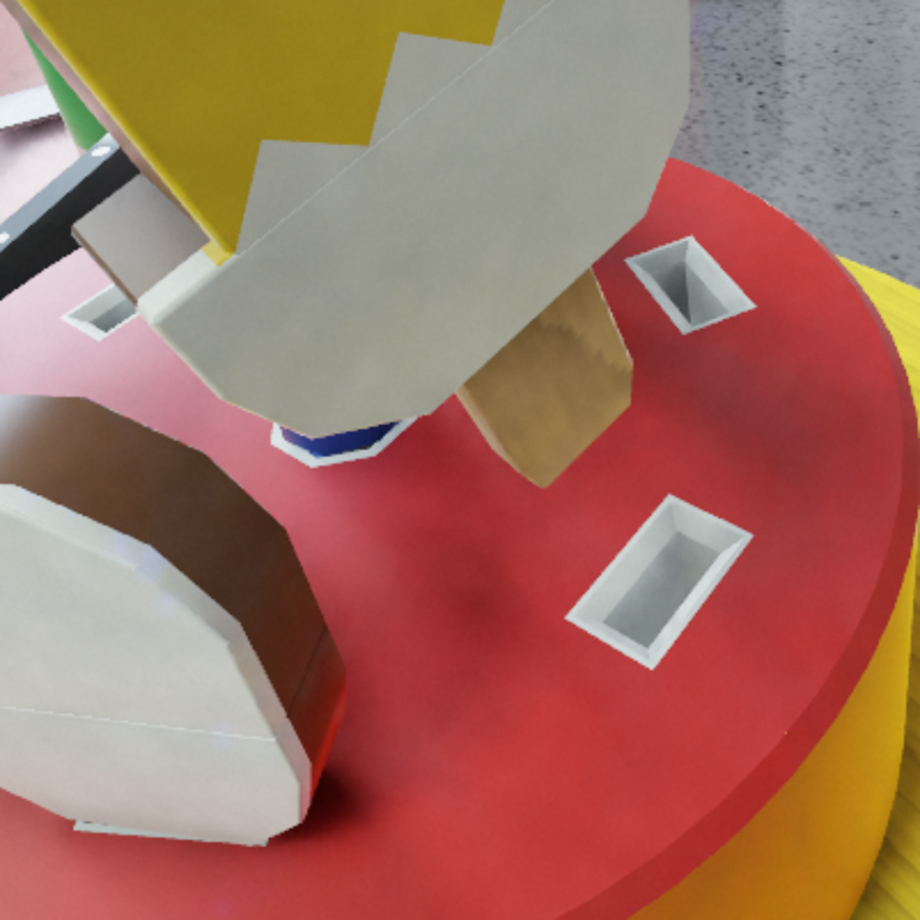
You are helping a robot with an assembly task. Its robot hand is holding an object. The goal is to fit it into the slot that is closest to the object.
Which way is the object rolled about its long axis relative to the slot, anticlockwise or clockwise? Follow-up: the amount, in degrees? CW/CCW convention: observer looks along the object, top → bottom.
clockwise, 12.4°
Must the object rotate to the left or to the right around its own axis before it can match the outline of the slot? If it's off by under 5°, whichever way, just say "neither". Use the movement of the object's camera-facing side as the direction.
right
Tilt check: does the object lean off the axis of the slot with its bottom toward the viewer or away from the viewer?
away
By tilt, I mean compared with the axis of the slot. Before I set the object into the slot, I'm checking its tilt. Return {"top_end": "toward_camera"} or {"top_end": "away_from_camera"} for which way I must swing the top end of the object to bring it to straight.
{"top_end": "away_from_camera"}
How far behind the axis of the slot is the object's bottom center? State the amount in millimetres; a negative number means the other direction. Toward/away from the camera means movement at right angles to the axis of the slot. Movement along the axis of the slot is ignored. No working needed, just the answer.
-7
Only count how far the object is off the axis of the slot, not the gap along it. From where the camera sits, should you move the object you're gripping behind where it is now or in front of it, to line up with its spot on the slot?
Behind
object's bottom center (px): (582, 440)
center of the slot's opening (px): (661, 575)
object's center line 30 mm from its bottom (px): (375, 61)
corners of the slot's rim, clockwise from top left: (672, 508), (734, 538), (648, 651), (584, 614)
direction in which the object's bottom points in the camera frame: [0.28, 0.63, 0.72]
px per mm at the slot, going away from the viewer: 10.8
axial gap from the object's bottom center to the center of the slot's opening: 23 mm
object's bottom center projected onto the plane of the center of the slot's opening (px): (624, 669)
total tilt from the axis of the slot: 15.3°
